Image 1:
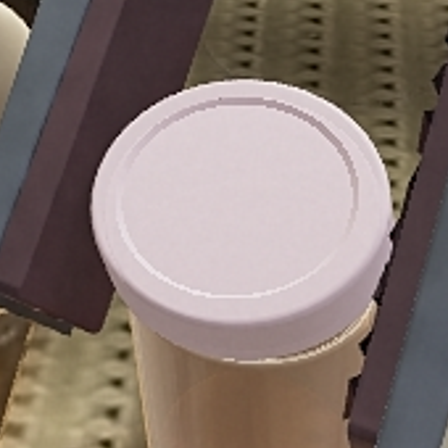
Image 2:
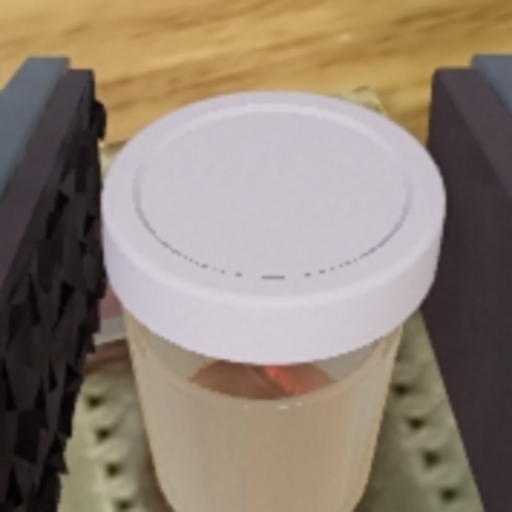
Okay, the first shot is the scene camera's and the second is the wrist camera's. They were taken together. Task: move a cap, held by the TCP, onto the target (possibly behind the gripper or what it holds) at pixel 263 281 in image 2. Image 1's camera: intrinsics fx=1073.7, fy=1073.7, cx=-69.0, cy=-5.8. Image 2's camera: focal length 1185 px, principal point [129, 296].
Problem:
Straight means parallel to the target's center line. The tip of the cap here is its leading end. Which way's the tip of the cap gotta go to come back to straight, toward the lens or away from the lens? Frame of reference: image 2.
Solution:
Away
